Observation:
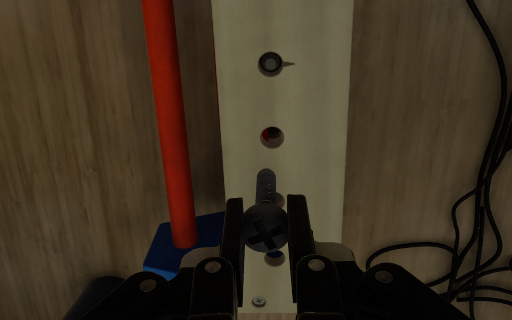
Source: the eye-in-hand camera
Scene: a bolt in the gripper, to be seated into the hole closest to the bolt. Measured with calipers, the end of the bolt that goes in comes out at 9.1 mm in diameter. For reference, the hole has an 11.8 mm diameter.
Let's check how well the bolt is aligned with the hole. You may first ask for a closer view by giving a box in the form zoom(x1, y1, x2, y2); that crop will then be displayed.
zoom(220, 100, 330, 210)
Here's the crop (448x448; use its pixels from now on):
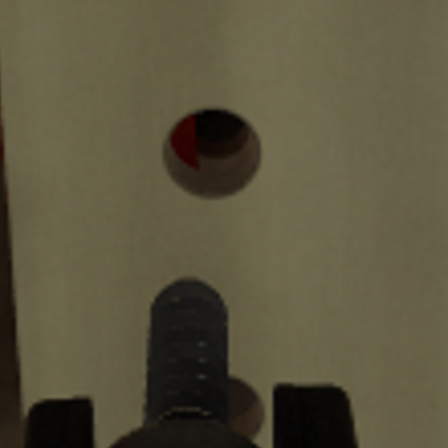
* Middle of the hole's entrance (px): [212, 153]
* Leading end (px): [189, 296]
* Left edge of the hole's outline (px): [166, 153]
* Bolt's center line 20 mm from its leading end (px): [187, 385]
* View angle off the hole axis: 22°
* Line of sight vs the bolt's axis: 29°
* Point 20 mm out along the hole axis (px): [212, 213]
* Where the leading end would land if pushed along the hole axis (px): [191, 186]

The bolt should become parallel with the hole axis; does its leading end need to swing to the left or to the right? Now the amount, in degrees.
0°

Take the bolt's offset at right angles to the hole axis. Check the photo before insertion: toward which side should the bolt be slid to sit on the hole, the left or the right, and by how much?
The right, 3 mm

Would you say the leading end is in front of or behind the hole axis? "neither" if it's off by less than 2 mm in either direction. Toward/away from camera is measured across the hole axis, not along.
Behind
